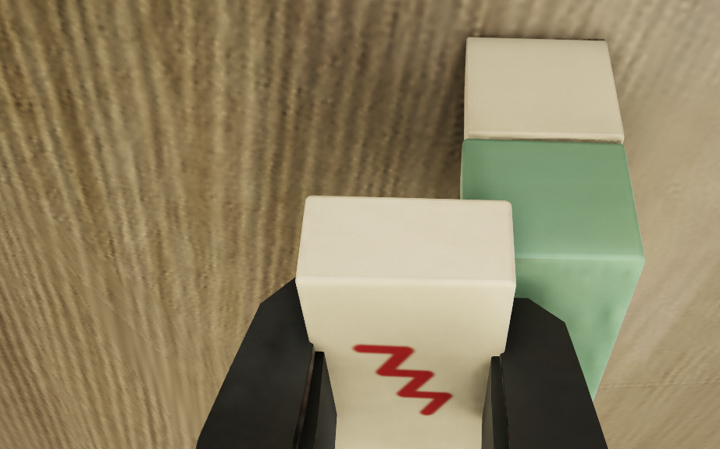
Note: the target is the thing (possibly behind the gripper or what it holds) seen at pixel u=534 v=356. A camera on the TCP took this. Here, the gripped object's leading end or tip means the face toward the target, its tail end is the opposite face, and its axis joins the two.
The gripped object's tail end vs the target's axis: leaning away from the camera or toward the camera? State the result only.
Away

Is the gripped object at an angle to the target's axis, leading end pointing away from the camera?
No

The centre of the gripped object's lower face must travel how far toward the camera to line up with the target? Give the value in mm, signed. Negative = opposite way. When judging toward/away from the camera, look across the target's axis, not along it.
-20.3

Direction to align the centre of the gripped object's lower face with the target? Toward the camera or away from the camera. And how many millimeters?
Away, 20.3 mm

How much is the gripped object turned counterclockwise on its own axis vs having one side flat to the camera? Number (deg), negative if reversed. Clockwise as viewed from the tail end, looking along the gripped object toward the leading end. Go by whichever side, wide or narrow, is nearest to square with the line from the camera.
+1

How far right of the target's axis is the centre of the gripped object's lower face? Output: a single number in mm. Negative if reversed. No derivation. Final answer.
-22.2

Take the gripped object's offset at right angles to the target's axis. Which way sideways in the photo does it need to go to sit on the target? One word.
right

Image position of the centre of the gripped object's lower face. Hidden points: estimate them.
(412, 309)

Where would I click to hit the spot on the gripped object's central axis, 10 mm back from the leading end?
(410, 360)

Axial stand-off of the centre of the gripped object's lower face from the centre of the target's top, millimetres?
2.5 mm

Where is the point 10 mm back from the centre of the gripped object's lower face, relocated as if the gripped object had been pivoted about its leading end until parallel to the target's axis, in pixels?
(410, 359)

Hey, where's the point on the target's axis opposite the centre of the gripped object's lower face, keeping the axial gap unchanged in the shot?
(534, 367)

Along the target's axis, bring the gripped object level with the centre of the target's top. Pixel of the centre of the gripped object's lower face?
(412, 298)
